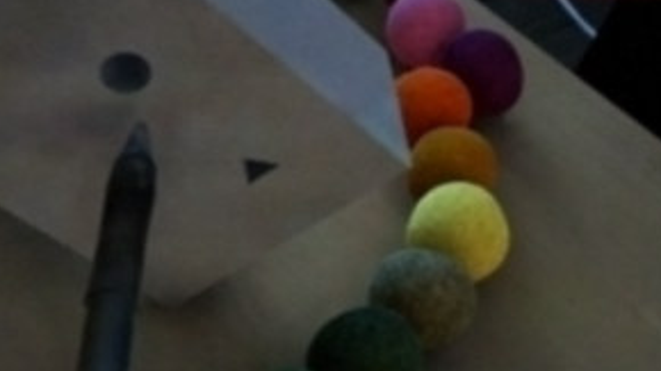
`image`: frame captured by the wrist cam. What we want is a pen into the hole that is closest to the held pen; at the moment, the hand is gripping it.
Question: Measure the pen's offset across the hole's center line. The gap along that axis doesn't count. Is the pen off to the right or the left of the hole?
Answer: It's off to the right.
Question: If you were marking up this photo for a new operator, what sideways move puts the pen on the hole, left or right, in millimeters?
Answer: Left, 3 mm
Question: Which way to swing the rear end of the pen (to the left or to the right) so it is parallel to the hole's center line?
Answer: right
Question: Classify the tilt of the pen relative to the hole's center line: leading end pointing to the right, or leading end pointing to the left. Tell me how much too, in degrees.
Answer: 6° right
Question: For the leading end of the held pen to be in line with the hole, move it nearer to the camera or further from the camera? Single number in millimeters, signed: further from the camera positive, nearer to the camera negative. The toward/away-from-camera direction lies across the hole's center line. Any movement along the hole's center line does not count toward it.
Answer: -9
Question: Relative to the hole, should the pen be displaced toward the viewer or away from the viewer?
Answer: Toward the viewer
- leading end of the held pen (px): [141, 124]
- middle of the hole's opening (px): [125, 73]
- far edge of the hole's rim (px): [125, 93]
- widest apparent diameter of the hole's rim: 53 px
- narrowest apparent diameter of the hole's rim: 40 px
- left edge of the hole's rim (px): [98, 73]
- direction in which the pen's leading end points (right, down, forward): [0.13, -0.77, 0.63]
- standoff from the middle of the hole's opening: 6 mm
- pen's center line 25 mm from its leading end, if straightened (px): [142, 212]
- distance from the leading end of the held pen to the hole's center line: 10 mm
